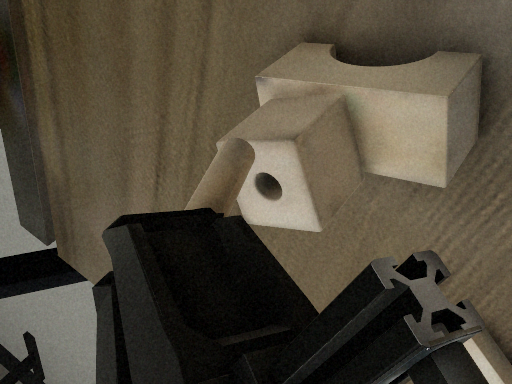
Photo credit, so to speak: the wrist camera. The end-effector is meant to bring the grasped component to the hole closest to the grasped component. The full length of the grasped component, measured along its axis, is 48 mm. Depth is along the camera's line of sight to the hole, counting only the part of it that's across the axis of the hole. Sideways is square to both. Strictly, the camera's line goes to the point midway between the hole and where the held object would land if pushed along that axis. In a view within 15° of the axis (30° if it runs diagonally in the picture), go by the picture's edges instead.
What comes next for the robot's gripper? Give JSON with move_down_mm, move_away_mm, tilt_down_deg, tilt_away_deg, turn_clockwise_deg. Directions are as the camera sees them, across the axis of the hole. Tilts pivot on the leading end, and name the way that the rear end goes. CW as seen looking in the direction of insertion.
{"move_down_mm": 12.4, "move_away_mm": 13.4, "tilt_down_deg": -14, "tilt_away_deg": 15, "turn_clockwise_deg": 0}
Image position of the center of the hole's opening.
[267, 187]
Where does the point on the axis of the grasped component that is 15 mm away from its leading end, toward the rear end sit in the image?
[220, 186]
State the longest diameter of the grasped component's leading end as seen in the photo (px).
36
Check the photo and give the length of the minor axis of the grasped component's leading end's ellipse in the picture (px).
29
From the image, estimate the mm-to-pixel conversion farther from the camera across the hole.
2.2
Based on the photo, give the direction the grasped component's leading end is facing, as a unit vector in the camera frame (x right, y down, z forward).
[0.25, -0.59, 0.77]
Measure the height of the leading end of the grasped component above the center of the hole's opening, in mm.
10.6
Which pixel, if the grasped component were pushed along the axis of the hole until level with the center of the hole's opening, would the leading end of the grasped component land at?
[261, 132]
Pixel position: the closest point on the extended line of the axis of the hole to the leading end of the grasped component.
[246, 207]
